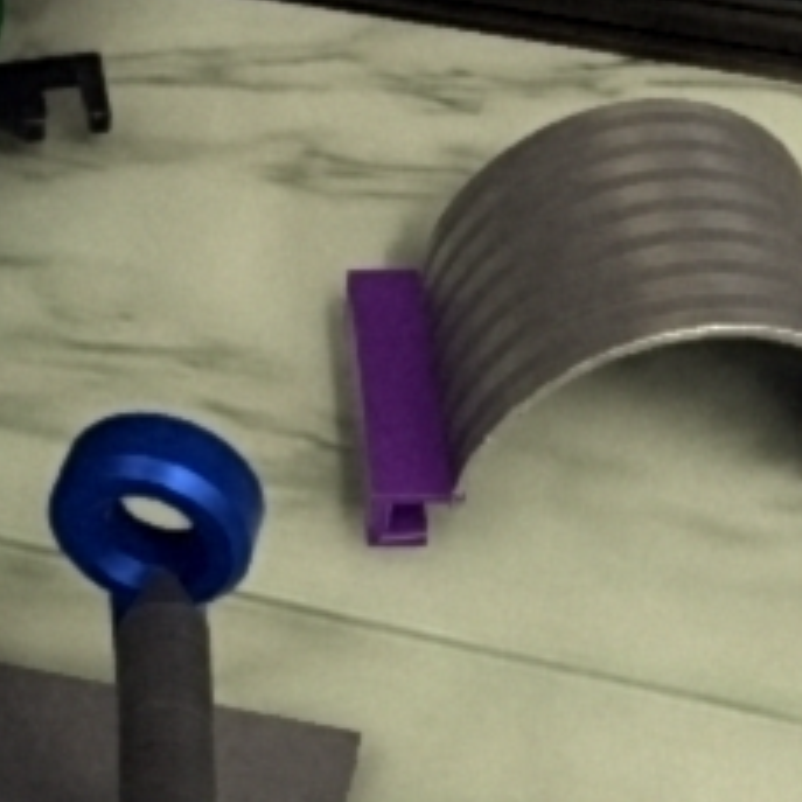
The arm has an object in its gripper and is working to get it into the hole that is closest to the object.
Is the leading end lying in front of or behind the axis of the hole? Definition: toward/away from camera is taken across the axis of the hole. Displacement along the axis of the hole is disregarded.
Behind
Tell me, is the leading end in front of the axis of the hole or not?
No
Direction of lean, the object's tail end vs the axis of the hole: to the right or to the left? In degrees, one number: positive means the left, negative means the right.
-15
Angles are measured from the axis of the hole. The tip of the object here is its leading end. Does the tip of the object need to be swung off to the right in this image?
Yes.
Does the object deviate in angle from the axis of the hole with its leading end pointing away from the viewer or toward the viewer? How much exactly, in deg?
Away, 6°
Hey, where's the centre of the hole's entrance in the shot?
[144, 545]
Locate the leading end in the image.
[162, 580]
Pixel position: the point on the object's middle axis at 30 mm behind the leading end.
[167, 760]
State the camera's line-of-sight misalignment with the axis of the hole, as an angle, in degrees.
49°
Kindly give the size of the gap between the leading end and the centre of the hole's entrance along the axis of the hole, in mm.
1.7 mm
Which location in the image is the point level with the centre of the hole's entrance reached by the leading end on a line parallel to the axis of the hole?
[165, 571]
